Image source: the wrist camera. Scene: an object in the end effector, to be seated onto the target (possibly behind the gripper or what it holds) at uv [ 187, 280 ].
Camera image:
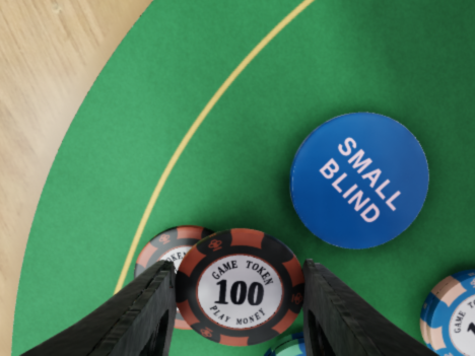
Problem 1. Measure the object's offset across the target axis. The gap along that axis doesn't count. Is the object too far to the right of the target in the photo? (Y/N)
Y
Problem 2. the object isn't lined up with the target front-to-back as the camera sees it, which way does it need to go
back, away from the camera
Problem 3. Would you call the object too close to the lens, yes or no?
Yes
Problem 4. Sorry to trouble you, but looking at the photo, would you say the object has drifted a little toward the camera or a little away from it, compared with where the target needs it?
toward
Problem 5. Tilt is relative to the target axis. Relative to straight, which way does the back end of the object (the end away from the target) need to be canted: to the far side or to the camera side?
Camera side
